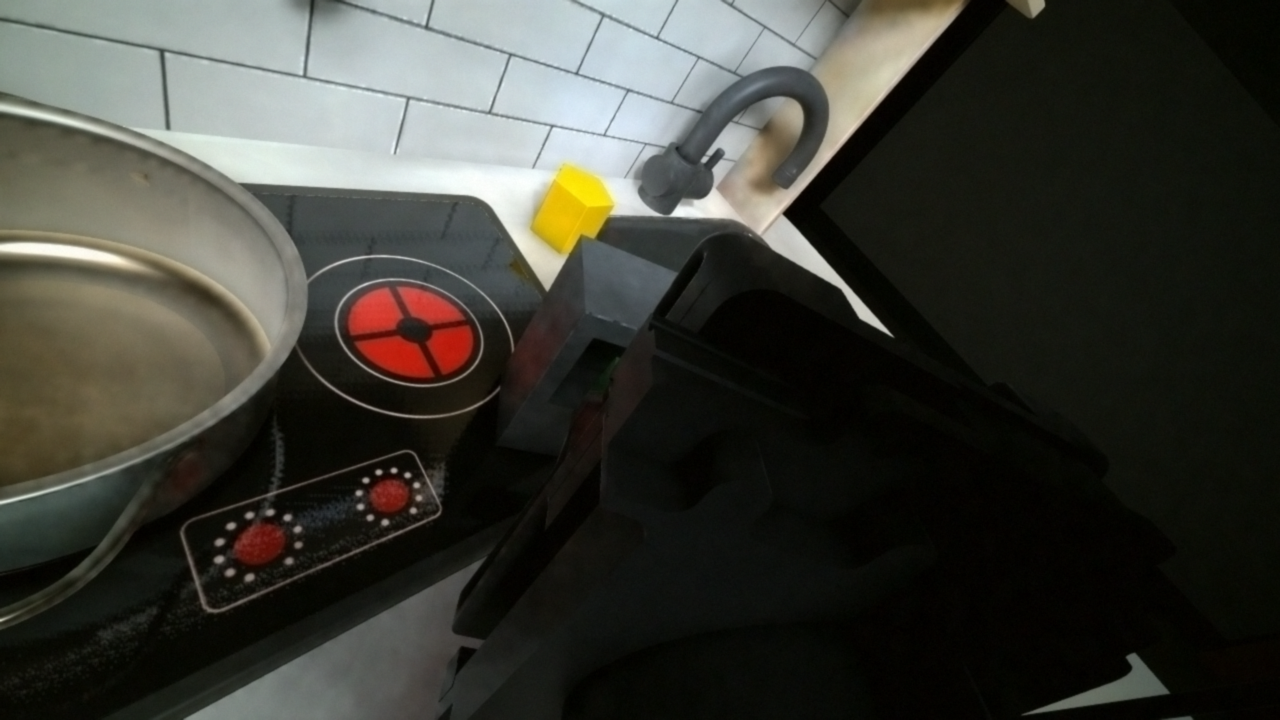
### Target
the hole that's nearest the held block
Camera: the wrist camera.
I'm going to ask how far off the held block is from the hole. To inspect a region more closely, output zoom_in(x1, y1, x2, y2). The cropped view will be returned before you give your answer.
zoom_in(470, 220, 770, 520)
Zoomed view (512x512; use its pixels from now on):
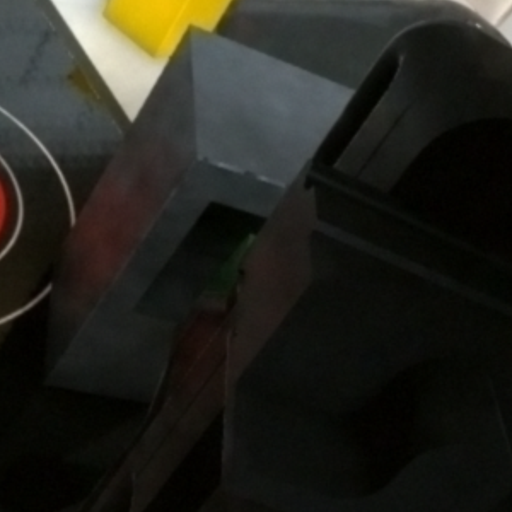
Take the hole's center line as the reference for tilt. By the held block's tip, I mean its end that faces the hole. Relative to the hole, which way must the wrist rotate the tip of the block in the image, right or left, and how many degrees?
Left, 11 degrees
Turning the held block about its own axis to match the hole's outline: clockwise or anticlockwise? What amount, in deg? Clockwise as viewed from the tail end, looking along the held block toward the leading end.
3° clockwise
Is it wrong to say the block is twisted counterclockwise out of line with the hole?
No
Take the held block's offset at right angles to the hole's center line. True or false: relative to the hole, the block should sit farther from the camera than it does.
False
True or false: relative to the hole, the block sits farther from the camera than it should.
True
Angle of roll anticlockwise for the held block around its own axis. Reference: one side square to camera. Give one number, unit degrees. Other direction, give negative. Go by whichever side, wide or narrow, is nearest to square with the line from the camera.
-22
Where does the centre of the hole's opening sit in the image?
(226, 276)
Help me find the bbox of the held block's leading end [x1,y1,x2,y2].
[174, 232, 366, 365]
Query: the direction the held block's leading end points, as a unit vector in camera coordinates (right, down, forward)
[0.09, -0.76, 0.65]
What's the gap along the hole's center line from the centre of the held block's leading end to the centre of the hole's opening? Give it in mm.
6.8 mm
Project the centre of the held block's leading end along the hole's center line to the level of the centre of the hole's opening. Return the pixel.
(262, 280)
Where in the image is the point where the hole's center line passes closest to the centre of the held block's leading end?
(228, 301)
